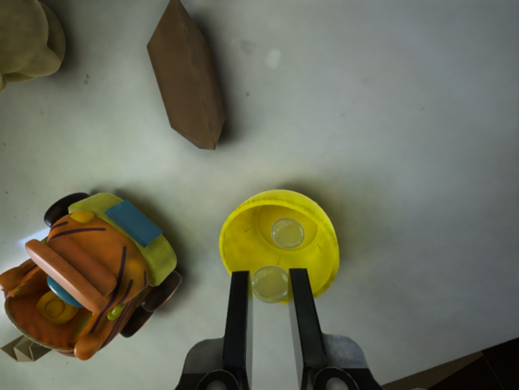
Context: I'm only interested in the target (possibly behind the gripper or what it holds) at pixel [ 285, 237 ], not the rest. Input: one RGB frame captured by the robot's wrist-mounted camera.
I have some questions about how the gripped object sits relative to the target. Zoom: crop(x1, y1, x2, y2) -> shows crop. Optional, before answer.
crop(210, 200, 330, 320)
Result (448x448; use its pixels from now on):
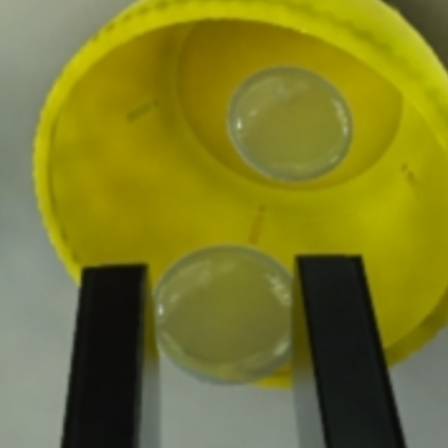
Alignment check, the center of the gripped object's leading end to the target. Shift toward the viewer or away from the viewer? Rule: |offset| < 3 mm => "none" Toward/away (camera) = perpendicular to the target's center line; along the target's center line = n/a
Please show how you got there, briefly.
Leading end at (227, 300), target at (283, 140)
Gap along the axis ≈ 32.9 mm
Pushed straight on, it lands at (274, 158)
Its miss has a component of 20.1 px away from the viewer
Scale that way ≈ 5.5 px/mm
Offset = 20.1 / 5.5 = 3.7 mm
So: Toward
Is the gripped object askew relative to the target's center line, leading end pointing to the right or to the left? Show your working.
Leading end at (227, 300)
10 mm back along its center line: (230, 366)
If it were straight, that would be at (207, 359)
The difference has a component of 23.7 px to the right
At about 9.07 px/mm, that's 23.7 / 9.07 = 2.6 mm
Its back end leans asin(2.6 / 10) = 15° that way, so its leading end points to the left
So: Left
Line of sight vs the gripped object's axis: 45°
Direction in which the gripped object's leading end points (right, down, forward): [0.01, -0.43, 0.90]
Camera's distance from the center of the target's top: 14.0 cm
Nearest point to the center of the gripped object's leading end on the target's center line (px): (239, 279)
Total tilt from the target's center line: 15°
